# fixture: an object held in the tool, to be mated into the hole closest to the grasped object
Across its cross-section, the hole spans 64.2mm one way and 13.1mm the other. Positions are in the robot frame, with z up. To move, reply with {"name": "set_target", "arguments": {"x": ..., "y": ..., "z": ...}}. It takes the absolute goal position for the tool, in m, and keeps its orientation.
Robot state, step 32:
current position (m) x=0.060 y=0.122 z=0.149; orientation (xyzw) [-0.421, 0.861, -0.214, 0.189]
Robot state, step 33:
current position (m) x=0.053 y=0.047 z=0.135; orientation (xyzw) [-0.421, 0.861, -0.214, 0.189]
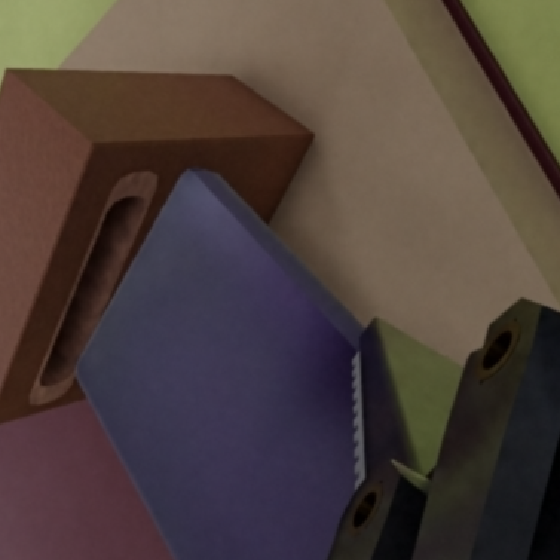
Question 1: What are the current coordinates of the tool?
x=0.053 y=0.047 z=0.135
